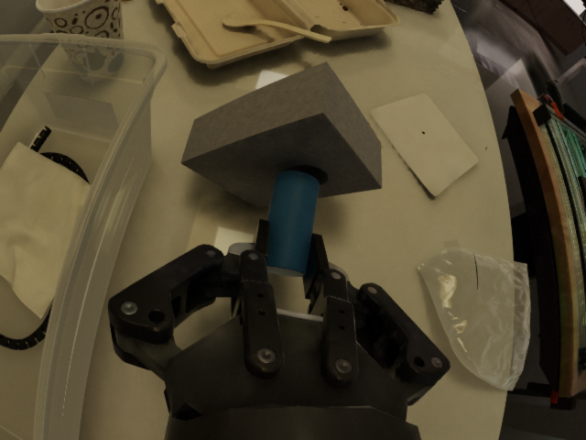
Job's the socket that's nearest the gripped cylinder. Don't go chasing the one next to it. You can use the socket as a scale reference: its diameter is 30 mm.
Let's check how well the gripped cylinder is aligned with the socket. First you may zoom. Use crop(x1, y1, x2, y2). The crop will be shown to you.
crop(210, 110, 390, 290)
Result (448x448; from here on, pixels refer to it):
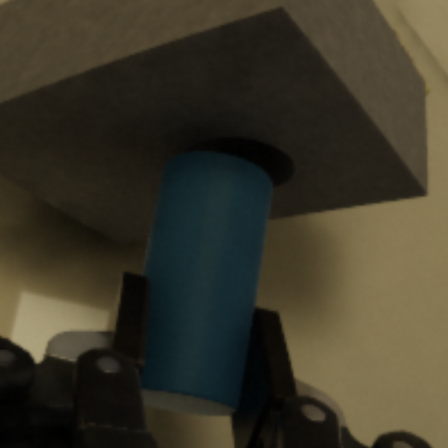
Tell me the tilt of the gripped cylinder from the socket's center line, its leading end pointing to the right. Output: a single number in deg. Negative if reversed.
3
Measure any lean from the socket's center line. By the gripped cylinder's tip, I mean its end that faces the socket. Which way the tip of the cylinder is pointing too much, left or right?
It points too much to the right.
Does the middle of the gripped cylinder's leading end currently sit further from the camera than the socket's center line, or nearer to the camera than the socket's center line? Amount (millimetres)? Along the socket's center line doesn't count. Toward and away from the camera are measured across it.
4.3 mm nearer
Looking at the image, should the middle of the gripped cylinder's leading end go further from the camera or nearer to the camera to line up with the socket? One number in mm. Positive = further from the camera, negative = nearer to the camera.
4.3
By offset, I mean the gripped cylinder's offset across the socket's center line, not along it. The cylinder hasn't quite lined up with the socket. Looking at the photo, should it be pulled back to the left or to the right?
It should be pulled back to the right.
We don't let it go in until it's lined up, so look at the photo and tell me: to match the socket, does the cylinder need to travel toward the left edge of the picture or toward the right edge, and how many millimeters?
Toward the right edge, 5.1 mm
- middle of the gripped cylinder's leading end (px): (218, 177)
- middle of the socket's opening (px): (238, 165)
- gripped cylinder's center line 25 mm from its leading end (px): (202, 268)
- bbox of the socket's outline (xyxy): [183, 137, 294, 190]
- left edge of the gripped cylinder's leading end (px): (163, 169)
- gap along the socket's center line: 6.5 mm
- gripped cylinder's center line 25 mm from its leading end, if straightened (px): (207, 268)
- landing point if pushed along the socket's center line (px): (220, 156)
